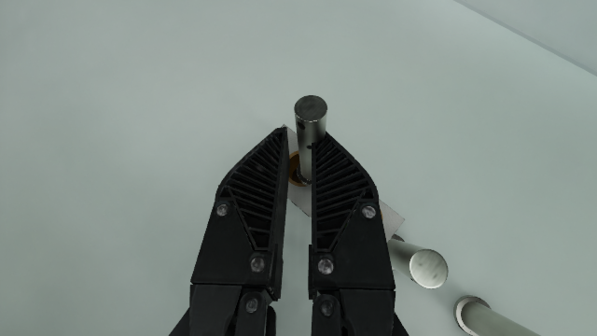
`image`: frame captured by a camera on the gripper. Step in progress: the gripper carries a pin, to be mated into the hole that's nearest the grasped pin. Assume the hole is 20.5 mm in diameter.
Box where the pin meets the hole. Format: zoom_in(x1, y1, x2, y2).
zoom_in(250, 110, 370, 230)
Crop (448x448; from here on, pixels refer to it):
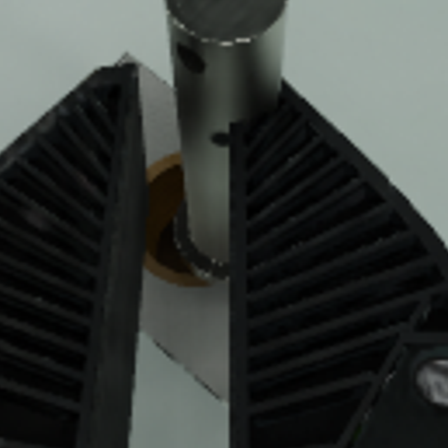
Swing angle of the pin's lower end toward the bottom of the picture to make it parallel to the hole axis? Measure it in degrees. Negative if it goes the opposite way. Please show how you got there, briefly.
Lower end at (229, 233)
50 mm back along its center line: (227, 65)
If it were straight, that would be at (225, 153)
The difference has a component of 91.6 px toward the top of the picture
At about 8.05 px/mm, that's 91.6 / 8.05 = 11.4 mm
Its rear end leans asin(11.4 / 50) = 13° that way, so its lower end points toward the bottom of the picture
=> -13
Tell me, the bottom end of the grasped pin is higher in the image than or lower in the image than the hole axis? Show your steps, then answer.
Lower end at (229, 233), hole at (193, 217)
Gap along the axis ≈ 3.6 mm
Pushed straight in, it lands at (229, 237)
Its miss has a component of 20.1 px toward the bottom of the picture
Scale that way ≈ 5.54 px/mm
Offset = 20.1 / 5.54 = 3.6 mm
=> lower
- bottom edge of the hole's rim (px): (193, 274)
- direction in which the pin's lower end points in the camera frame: [0.06, 0.42, 0.90]
